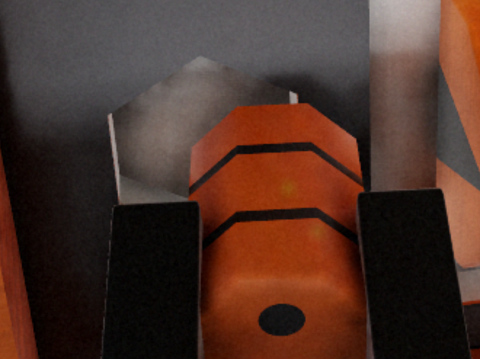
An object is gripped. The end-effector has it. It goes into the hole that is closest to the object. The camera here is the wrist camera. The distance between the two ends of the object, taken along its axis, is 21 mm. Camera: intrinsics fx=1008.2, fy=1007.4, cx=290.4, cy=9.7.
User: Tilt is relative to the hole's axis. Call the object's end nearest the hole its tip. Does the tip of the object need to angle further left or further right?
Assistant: Further left
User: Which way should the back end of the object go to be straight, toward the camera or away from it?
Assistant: Toward the camera, by 7°.
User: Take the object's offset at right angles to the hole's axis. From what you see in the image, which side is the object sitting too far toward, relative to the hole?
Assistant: The right
